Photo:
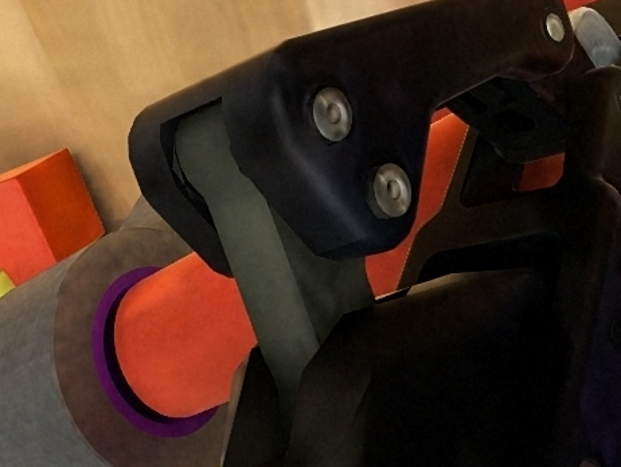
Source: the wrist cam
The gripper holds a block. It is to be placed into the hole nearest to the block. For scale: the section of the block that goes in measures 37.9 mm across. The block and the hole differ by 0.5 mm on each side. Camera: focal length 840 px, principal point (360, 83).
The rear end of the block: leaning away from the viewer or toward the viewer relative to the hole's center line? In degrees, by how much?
away, 4°
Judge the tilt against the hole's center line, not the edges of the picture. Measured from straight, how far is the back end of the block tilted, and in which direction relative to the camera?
4°, away from the camera
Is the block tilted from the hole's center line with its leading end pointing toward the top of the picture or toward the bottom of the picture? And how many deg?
down, 1°
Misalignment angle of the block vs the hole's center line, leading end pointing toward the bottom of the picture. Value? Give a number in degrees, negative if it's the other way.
1
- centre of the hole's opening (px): (165, 348)
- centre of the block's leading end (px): (170, 345)
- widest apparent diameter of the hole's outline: 148 px
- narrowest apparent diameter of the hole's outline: 113 px
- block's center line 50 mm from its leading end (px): (312, 278)
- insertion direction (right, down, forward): [-0.75, 0.44, 0.49]
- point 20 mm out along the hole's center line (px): (215, 326)
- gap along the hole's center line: 2.3 mm
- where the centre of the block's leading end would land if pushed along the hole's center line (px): (164, 348)
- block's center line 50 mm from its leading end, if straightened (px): (306, 285)
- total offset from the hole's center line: 0.3 mm
